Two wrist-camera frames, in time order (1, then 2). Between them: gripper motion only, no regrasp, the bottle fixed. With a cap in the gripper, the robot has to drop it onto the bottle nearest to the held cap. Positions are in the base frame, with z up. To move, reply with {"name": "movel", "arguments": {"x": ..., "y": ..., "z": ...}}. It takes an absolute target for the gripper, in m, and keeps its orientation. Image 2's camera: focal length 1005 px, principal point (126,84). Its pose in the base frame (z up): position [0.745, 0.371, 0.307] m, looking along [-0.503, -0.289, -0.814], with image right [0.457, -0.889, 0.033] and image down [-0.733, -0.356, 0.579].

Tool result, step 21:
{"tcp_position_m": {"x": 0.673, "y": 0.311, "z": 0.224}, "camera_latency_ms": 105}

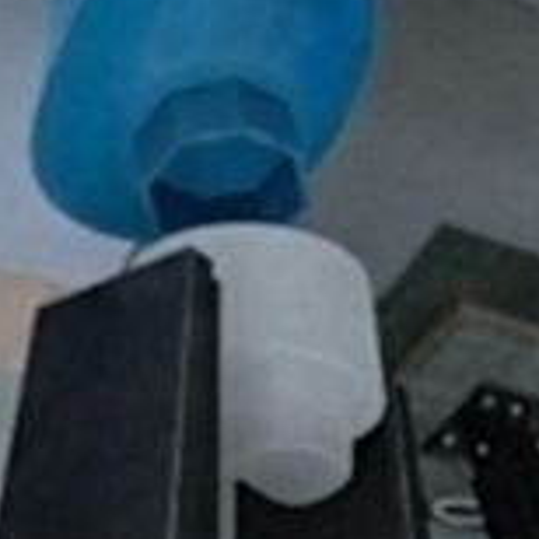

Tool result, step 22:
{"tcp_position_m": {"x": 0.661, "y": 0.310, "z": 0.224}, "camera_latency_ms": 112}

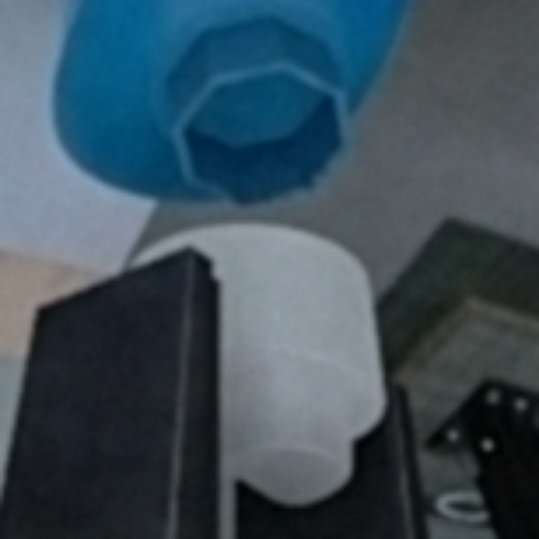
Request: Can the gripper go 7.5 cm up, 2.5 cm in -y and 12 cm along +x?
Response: {"name": "movel", "arguments": {"x": 0.781, "y": 0.285, "z": 0.299}}

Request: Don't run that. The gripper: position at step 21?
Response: {"x": 0.673, "y": 0.311, "z": 0.224}

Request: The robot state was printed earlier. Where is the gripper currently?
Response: {"x": 0.661, "y": 0.310, "z": 0.224}
